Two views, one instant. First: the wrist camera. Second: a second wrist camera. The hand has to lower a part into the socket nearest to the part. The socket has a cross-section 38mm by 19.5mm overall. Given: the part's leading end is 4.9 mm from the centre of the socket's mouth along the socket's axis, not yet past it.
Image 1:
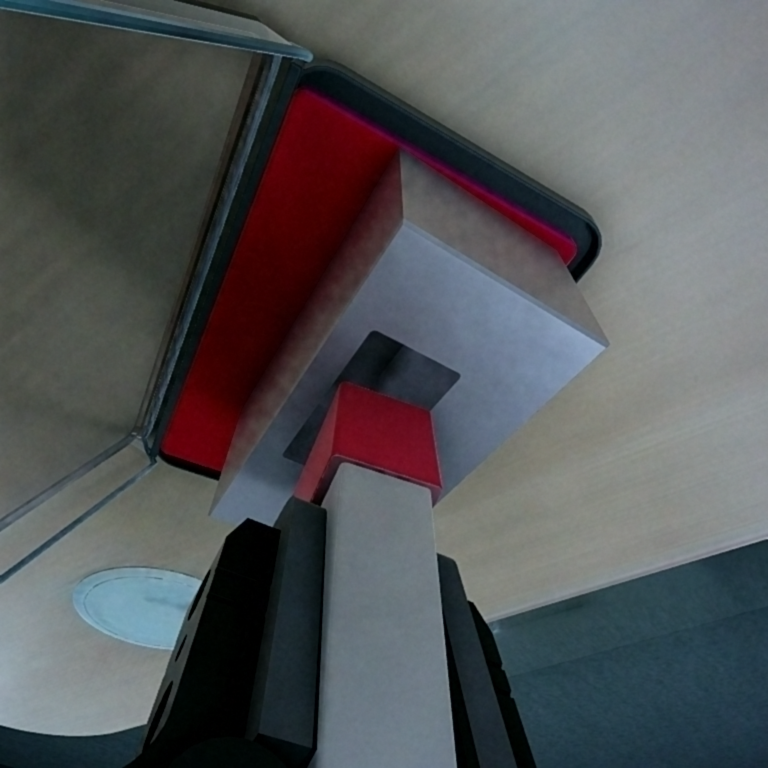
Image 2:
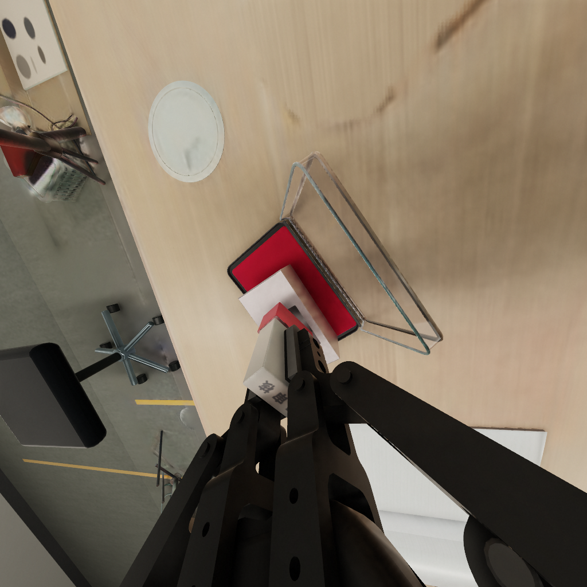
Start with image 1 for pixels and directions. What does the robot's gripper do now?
Swing the part's back end 9 degrees farther from the camera, pivoting on its leading end. Turn it 9 degrees clockwise, as seen from its back end. Move the part 2 mm right and 9 mm closer to the camera. Then slide it straight in.
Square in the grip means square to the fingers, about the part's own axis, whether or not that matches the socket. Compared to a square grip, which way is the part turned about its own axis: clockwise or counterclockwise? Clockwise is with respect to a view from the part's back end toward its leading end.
counterclockwise
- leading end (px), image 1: [352, 467]
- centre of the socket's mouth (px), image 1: [365, 418]
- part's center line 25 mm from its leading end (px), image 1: [346, 566]
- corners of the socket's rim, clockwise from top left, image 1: [372, 328], [463, 375], [360, 487], [280, 456]
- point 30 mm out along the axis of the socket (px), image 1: [359, 551]
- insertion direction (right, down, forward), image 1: [0.01, -0.63, 0.77]
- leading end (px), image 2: [288, 325]
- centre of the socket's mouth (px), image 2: [298, 330]
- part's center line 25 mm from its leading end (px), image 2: [286, 344]
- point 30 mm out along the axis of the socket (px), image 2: [291, 351]
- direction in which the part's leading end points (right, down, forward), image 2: [0.03, -0.34, 0.94]
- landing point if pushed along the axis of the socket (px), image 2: [289, 322]
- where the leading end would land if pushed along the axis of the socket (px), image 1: [354, 450]
